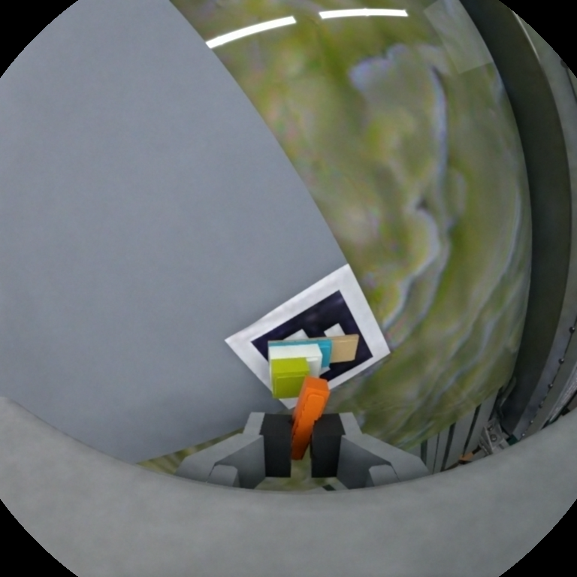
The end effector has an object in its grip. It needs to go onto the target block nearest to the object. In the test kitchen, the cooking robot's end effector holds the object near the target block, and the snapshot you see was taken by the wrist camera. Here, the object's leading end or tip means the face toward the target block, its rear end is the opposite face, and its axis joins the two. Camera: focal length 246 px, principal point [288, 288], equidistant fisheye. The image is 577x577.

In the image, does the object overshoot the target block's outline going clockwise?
Yes.

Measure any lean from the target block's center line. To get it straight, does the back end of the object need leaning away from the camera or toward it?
Away from the camera

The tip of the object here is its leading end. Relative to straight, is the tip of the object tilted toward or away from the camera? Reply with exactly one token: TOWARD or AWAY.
AWAY

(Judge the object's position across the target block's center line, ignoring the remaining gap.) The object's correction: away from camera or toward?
Away from the camera.

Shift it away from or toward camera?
Away

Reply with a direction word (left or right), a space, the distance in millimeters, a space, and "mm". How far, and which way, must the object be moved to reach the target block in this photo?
left 2.6 mm

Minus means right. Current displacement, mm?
-2.6 mm

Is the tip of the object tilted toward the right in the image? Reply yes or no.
yes

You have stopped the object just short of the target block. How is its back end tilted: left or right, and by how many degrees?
Left, 7°

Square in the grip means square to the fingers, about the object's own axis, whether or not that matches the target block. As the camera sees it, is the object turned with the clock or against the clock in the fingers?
with
